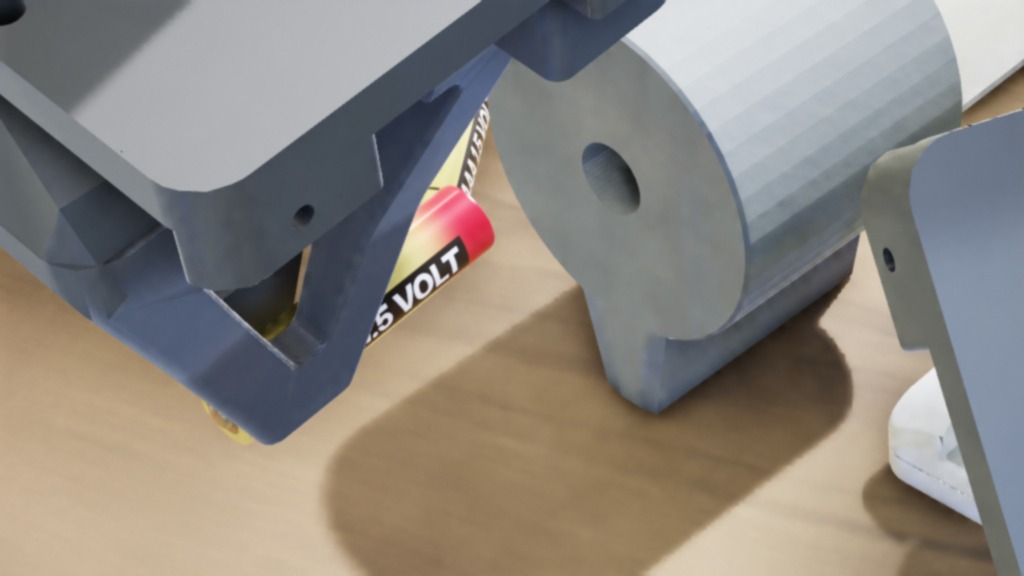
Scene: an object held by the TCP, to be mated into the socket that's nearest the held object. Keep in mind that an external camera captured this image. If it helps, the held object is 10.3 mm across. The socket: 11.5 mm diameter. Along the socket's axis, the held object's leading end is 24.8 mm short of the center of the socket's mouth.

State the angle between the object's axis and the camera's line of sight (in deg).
67°

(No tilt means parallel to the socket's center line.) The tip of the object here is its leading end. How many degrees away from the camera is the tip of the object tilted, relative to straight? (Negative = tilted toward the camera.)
-5°

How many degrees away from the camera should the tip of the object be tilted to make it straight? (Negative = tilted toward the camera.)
5°

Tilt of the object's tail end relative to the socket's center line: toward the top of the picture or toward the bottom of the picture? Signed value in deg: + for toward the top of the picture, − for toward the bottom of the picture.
-6

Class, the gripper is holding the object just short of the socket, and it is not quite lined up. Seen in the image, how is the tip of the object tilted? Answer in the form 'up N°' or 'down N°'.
up 6°

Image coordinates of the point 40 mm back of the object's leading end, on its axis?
[241, 397]

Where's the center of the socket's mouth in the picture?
[610, 179]

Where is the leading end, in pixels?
[469, 215]

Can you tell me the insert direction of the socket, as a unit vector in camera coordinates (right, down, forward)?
[0.73, -0.48, 0.48]

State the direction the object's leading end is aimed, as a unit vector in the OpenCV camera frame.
[0.71, -0.59, 0.39]

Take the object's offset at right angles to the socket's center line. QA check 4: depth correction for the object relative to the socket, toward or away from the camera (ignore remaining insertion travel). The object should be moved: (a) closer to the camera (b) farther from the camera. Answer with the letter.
b

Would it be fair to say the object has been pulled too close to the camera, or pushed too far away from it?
pulled

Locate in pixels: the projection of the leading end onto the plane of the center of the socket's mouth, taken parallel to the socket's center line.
[604, 130]

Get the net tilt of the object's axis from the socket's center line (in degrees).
8°
